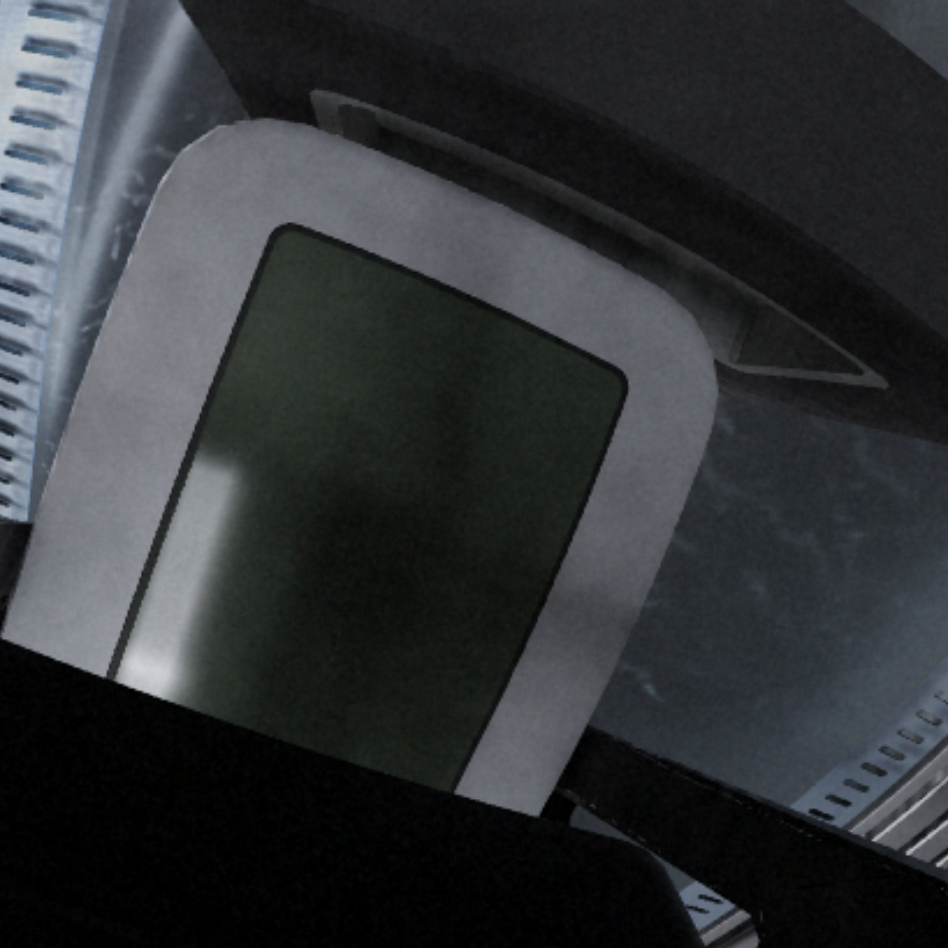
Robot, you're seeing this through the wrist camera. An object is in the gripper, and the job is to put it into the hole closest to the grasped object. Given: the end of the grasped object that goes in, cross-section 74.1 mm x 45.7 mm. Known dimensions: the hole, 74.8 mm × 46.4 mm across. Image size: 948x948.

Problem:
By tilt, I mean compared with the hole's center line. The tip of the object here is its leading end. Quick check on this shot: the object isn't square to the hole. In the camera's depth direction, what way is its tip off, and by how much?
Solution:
Away from the camera, 7°

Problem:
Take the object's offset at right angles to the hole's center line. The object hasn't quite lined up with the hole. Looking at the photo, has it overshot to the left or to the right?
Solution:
It has overshot to the left.

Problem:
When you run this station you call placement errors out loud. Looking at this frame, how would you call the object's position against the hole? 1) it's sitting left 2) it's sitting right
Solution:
1

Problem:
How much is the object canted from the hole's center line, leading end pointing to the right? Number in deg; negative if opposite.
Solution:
-2

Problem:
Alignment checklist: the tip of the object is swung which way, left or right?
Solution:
left

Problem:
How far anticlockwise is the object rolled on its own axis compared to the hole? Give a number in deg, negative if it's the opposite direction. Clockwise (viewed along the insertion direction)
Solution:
-7
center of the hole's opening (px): [586, 252]
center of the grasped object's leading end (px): [454, 237]
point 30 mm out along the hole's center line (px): [508, 439]
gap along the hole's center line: 6.1 mm
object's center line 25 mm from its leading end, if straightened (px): [389, 394]
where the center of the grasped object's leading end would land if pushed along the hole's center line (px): [468, 200]
